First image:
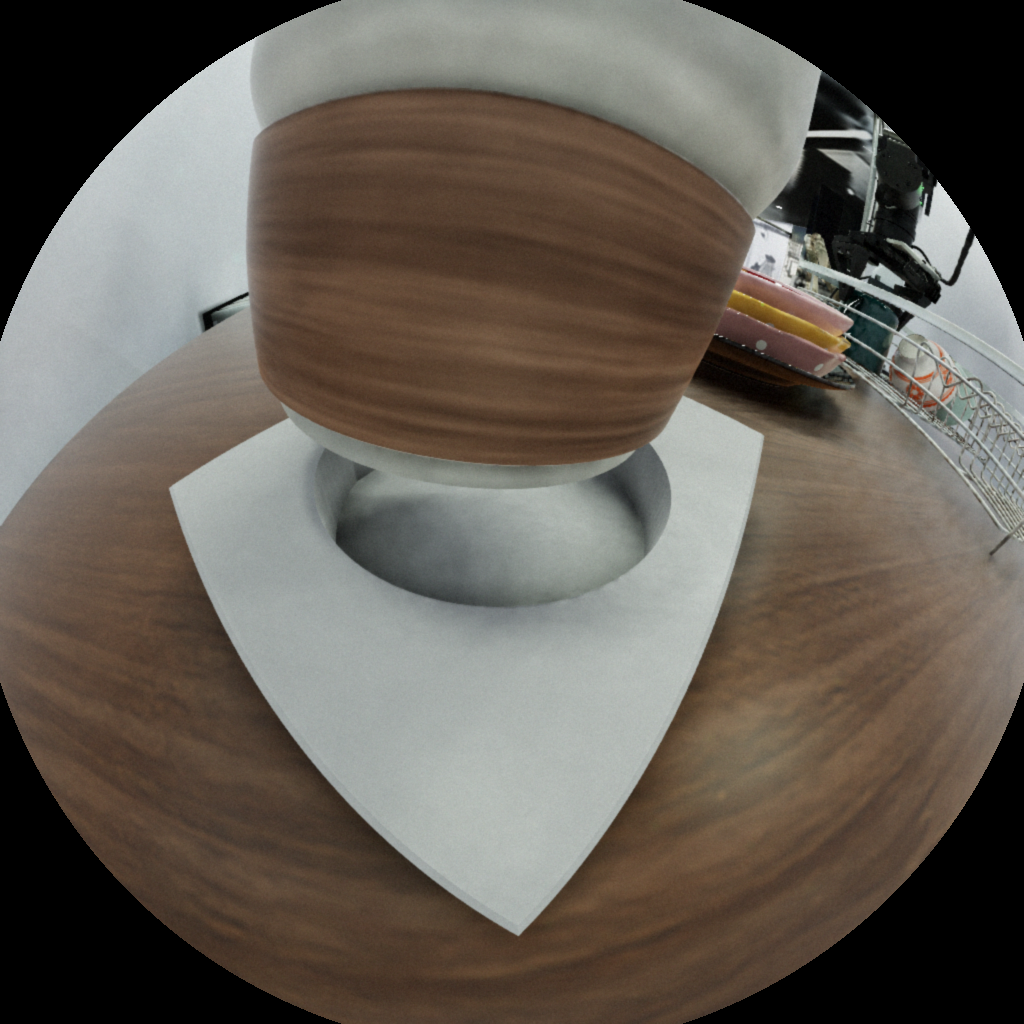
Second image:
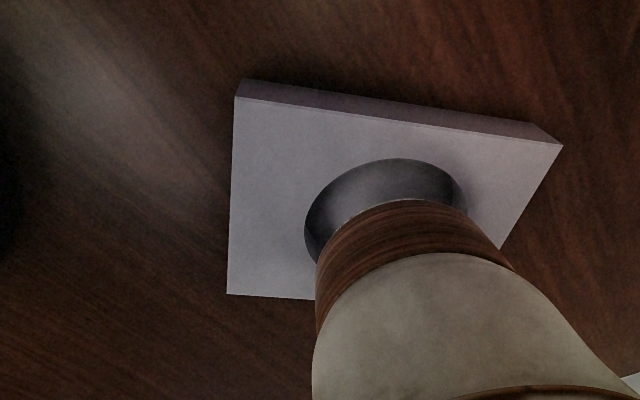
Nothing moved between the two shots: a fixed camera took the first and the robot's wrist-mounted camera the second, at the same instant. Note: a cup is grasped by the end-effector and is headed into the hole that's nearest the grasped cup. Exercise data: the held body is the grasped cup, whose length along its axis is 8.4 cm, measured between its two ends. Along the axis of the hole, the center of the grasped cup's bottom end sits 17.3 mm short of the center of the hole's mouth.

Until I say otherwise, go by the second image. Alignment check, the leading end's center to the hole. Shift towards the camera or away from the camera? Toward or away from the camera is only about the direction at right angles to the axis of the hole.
Towards
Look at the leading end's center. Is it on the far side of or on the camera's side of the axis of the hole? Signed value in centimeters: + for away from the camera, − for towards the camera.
0.57
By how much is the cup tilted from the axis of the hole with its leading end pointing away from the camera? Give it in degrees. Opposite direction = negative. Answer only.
8
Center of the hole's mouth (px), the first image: (494, 449)
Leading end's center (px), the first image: (467, 366)
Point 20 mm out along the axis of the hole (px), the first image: (500, 354)
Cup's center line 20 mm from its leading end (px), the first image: (488, 256)
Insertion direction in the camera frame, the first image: [-0.07, 0.72, 0.69]
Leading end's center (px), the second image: (398, 267)
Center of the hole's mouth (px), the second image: (385, 230)
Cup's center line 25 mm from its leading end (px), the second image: (415, 312)
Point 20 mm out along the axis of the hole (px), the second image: (396, 263)
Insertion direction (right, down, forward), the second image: [-0.06, -0.57, 0.82]
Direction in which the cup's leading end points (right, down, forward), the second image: [-0.04, -0.45, 0.89]
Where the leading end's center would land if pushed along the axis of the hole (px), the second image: (389, 239)
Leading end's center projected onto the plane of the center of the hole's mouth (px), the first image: (466, 446)
